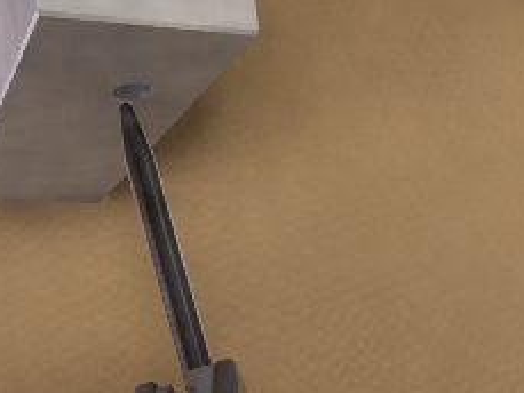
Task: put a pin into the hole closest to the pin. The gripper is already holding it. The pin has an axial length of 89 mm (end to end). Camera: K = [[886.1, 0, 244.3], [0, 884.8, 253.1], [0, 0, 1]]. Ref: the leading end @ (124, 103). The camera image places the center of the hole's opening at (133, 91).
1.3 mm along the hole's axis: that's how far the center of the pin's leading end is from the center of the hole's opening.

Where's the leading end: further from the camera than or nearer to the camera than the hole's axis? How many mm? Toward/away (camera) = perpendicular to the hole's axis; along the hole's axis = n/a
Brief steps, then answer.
Leading end at (124, 103), hole at (133, 91)
Gap along the axis ≈ 1.3 mm
Pushed straight in, it lands at (123, 96)
Its miss has a component of 3.6 px further from the camera
Scale that way ≈ 2.36 px/mm
Offset = 3.6 / 2.36 = 1.5 mm
Answer: further, 1.5 mm
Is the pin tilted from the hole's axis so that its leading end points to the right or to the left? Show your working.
Leading end at (124, 103)
30 mm back along its center line: (172, 279)
If it were straight, that would be at (140, 283)
The difference has a component of 32.6 px to the right
At about 6.35 px/mm, that's 32.6 / 6.35 = 5.1 mm
Its rear end leans asin(5.1 / 30) = 10° that way, so its leading end points to the left
Answer: left
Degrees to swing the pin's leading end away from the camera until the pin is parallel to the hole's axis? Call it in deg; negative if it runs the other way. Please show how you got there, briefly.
If it were straight, the pin would be seen about 68° from end-on
It's seen about 73° from end-on
Its rear end leans 73 - 68 = 5° further from the camera, so its leading end points nearer to the camera
Answer: 5
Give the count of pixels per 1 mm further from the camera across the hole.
2.4
